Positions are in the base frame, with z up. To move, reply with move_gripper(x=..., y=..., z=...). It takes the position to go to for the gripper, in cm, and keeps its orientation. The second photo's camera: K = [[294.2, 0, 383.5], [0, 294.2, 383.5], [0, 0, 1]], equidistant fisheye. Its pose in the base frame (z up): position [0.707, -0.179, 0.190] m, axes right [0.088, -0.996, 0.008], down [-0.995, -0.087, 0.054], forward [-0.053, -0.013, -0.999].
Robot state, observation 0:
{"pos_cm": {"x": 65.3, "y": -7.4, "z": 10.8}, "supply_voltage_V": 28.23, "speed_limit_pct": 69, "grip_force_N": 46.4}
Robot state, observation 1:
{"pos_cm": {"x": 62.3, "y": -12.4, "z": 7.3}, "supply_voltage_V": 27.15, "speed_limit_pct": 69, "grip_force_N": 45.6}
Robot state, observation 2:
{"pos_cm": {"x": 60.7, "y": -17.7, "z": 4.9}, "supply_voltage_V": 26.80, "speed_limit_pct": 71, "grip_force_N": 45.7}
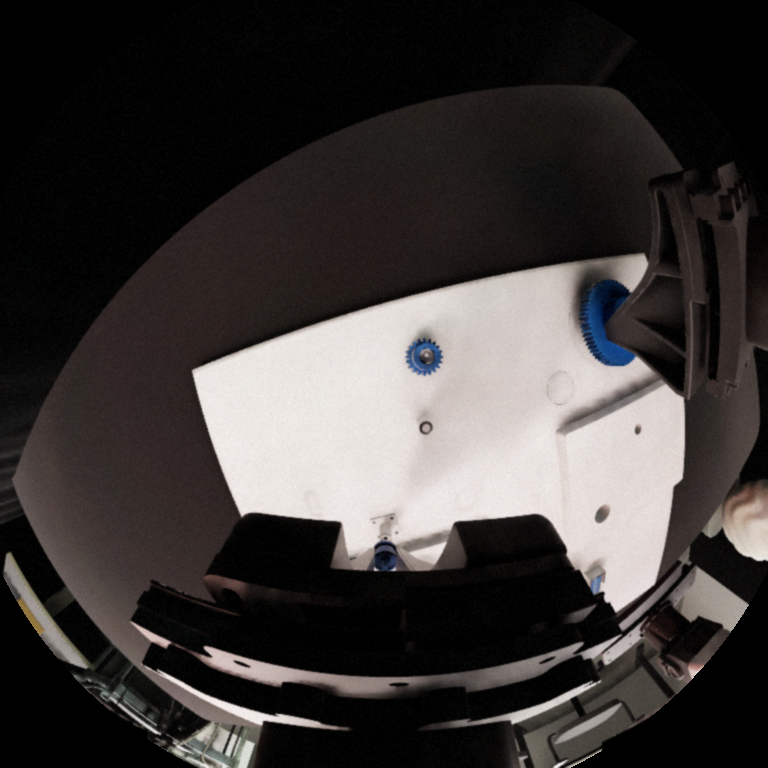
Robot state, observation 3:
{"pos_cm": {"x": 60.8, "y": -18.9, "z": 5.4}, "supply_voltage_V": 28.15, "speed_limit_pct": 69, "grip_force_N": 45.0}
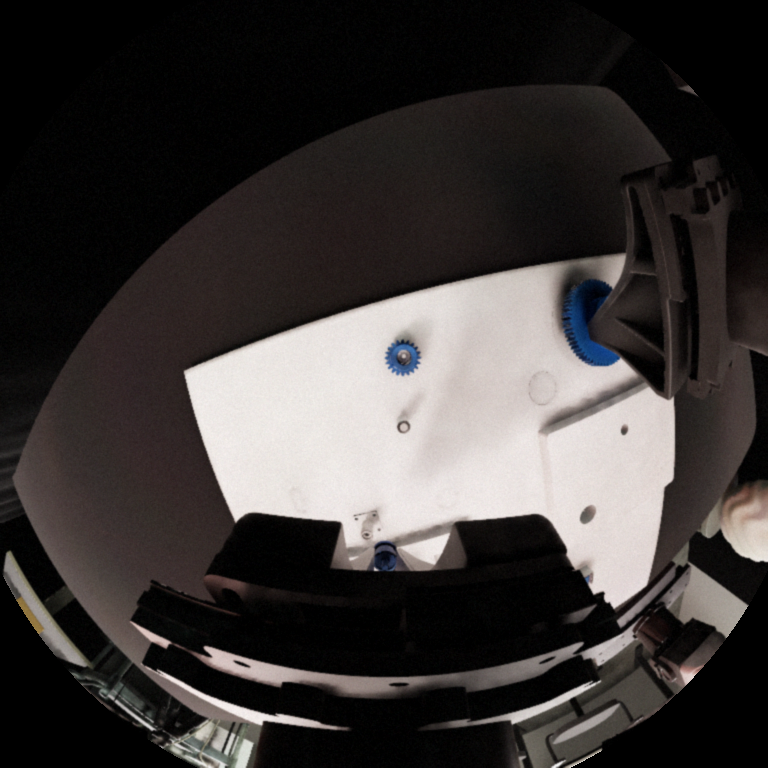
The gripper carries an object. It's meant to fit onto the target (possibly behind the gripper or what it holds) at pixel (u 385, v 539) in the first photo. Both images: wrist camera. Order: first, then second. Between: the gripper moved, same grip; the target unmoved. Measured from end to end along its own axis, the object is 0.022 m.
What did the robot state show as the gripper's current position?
{"x": 60.8, "y": -18.9, "z": 5.4}
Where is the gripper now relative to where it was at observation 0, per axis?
{"x": -4.5, "y": -11.5, "z": -5.4}
